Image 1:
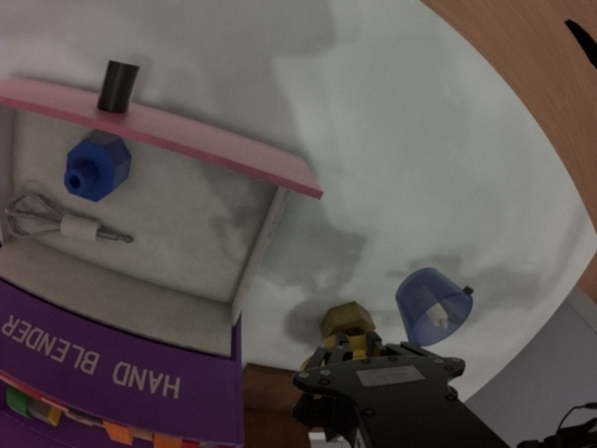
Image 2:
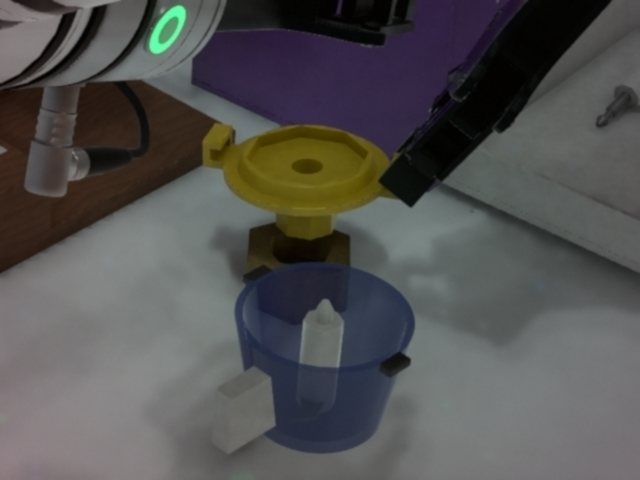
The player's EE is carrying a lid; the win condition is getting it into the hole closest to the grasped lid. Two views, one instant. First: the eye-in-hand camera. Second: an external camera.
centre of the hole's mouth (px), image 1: [350, 336]
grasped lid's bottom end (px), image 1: [336, 341]
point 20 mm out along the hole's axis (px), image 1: [357, 353]
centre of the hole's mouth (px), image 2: [299, 248]
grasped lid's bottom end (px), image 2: [306, 224]
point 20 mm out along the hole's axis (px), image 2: [303, 208]
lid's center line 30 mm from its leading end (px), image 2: [307, 161]
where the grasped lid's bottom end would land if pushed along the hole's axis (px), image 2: [305, 229]
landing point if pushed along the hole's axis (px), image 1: [335, 339]
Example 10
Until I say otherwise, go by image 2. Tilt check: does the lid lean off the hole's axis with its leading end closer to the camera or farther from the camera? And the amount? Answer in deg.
closer, 4°
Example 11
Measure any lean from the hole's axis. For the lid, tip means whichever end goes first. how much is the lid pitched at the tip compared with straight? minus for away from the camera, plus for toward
+4°
